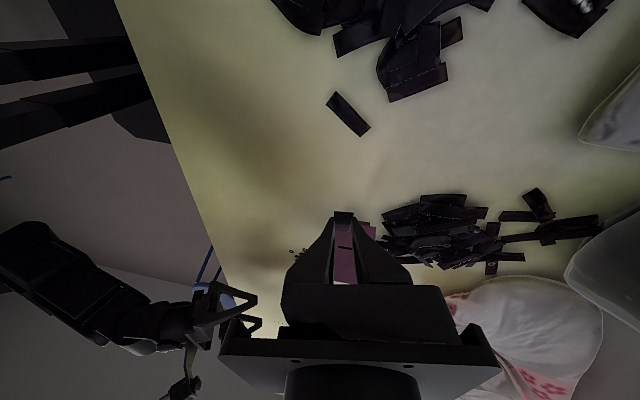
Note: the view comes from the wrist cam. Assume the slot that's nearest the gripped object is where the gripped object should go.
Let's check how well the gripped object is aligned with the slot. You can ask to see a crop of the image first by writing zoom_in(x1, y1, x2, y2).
zoom_in(290, 170, 390, 270)
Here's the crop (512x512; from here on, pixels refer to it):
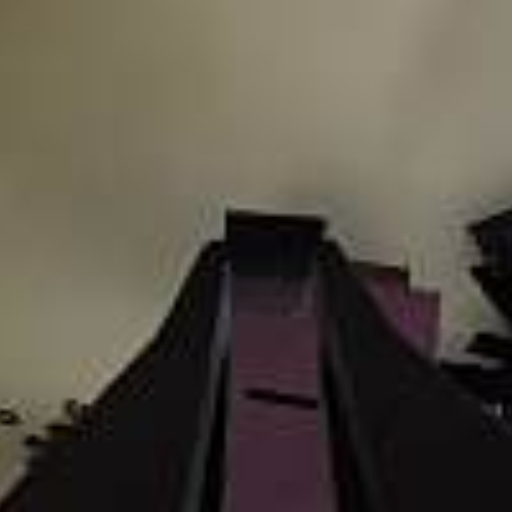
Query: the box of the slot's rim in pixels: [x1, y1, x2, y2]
[246, 388, 322, 410]
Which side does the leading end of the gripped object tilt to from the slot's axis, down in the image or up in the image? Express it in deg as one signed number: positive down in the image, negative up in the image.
1
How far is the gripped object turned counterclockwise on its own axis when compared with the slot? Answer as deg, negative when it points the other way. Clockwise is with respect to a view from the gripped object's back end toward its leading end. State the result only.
4
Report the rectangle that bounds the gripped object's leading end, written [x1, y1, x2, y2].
[219, 306, 296, 319]
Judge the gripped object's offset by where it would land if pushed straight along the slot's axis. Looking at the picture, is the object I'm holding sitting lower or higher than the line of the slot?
higher
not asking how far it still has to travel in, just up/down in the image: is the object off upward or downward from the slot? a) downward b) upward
b
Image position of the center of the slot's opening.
(284, 399)
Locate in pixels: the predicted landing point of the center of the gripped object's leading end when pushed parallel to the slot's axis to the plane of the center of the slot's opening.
(253, 337)
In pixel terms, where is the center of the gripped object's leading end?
(258, 313)
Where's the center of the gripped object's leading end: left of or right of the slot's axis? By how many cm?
0.61 cm left
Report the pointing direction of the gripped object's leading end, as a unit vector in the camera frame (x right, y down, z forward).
[0.05, 0.38, 0.92]
